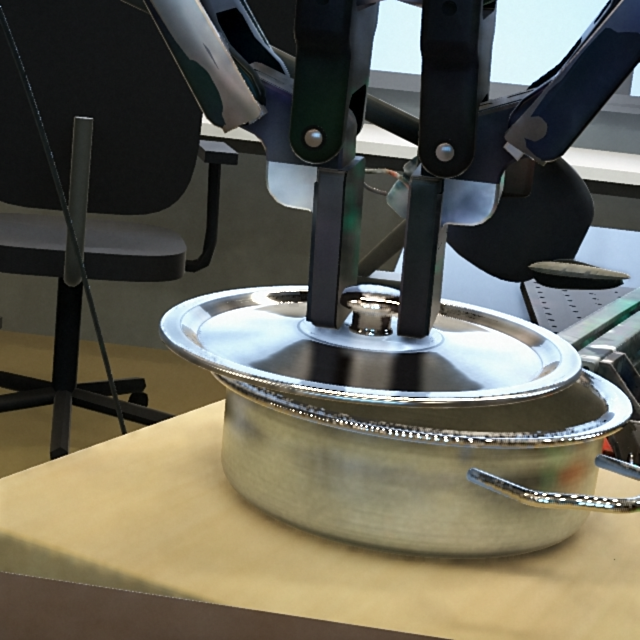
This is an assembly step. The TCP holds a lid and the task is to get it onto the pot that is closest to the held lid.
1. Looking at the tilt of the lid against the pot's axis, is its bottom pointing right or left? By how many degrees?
right, 1.2°
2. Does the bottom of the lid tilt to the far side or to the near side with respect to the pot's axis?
far side
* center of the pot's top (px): [418, 372]
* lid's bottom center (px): [369, 345]
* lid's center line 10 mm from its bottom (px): [373, 304]
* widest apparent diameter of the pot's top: 428 px
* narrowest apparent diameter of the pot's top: 104 px
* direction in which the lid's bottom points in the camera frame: [-0.08, 0.97, 0.24]
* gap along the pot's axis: 5 mm
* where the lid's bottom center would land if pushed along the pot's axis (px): [367, 364]
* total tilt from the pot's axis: 2.4°
